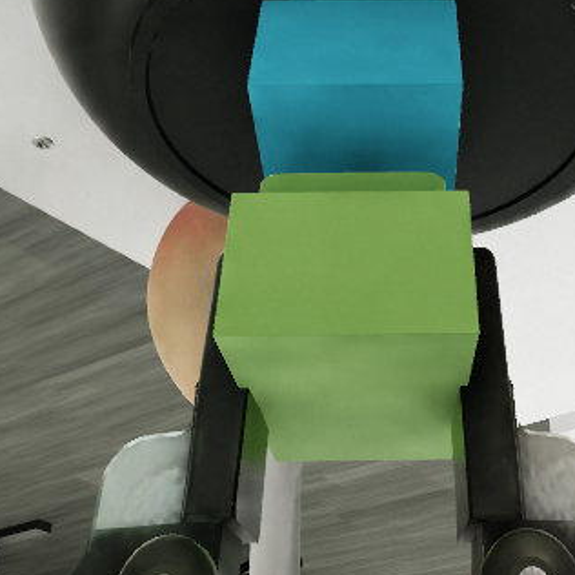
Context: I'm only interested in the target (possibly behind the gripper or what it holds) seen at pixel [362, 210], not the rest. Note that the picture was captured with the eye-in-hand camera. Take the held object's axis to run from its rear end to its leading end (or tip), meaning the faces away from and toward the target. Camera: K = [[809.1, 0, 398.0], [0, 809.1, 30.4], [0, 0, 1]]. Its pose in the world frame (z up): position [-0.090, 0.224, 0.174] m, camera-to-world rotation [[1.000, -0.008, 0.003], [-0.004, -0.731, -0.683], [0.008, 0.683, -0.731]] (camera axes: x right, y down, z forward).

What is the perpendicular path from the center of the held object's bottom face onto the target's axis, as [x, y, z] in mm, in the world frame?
[0.3, 1.8, 0.0]
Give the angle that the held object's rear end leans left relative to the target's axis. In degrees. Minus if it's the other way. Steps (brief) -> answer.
Leading end at (359, 259)
20 mm back along its center line: (357, 383)
If it were straight, that would be at (356, 377)
The difference has a component of 1.4 px right
At about 6.59 px/mm, that's 1.4 / 6.59 = 0.2 mm
Its rear end leans asin(0.2 / 20) = 1° that way, so its leading end points left
Answer: -1
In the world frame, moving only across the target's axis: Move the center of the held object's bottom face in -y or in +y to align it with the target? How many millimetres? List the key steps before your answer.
Move right ≈ 0.2 mm, along [1.00, -0.05, 0.00]
Move away from the camera ≈ -1.8 mm, along [-0.05, -1.00, 0.00]
y: 0.2 × -0.05 + -1.8 × -1.0 = 1.8 mm
Answer: 1.8 mm +y
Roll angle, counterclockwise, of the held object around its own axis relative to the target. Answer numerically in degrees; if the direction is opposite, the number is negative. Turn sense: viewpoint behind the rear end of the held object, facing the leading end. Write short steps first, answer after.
Across its leading end, its midline runs from (280, 260) to (438, 258)
Matched to the target, that would run from (280, 260) to (438, 258)
So it's rolled about 0°
Answer: 0
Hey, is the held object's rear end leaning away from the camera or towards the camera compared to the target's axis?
away
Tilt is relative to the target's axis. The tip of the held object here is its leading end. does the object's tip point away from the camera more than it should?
no
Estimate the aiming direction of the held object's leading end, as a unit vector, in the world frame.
[0.00, 0.12, -0.99]
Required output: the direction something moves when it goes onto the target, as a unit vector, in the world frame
[0.00, 0.00, -1.00]
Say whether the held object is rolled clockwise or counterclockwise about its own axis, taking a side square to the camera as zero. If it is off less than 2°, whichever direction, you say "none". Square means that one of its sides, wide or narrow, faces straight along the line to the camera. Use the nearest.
counterclockwise
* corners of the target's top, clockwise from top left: (244, 84), (464, 82), (447, 302), (287, 303)
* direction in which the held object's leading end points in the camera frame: [-0.01, -0.77, 0.64]
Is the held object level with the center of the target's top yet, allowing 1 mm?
no
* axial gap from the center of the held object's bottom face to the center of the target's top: 8.5 mm
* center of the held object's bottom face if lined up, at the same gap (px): (360, 253)
